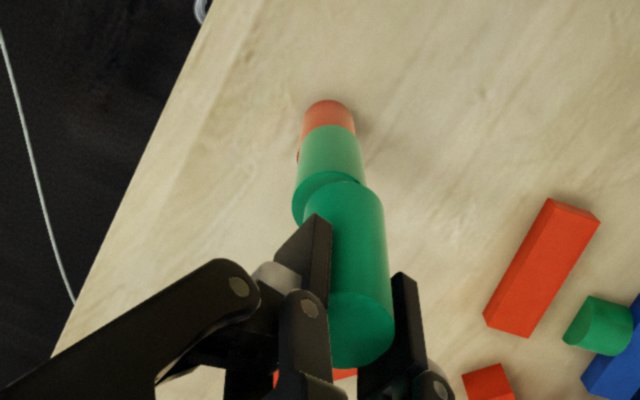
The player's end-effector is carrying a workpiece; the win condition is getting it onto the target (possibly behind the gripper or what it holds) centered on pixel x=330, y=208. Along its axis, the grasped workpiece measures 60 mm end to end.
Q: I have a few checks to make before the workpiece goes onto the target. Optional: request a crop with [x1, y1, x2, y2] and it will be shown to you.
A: [150, 90, 430, 370]
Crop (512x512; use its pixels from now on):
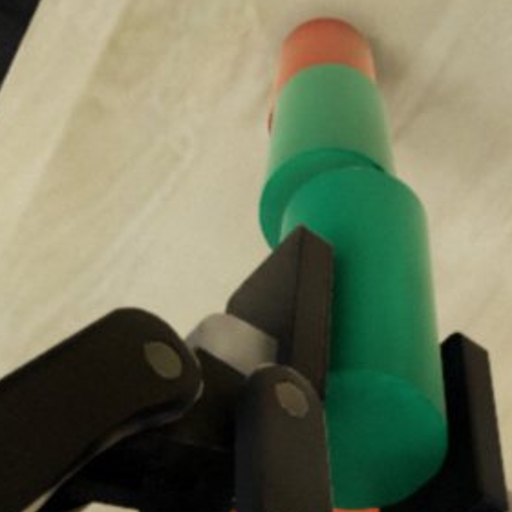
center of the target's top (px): [330, 216]
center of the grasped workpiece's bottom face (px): [355, 229]
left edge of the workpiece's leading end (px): [282, 229]
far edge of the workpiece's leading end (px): [357, 288]
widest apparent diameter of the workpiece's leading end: 146 px
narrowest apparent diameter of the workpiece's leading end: 122 px
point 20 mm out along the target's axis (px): [330, 262]
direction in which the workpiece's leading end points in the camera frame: [0.05, -0.53, 0.85]
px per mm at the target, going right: 4.9
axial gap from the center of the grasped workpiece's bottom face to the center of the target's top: 4 mm
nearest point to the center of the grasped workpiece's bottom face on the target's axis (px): [330, 224]
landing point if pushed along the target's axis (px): [354, 220]

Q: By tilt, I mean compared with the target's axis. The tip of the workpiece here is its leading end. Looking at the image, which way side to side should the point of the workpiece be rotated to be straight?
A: Left

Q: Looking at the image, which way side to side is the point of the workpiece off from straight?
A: Right

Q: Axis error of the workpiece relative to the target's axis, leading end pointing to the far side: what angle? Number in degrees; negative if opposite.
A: -7

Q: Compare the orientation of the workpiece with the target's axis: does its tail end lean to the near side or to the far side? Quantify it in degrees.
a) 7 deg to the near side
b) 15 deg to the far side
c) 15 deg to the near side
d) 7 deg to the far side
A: d

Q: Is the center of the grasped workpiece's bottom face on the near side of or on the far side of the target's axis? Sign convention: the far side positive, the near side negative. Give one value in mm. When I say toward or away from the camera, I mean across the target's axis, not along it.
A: 1

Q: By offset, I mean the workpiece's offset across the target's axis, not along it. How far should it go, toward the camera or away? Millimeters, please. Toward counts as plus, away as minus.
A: +1 mm
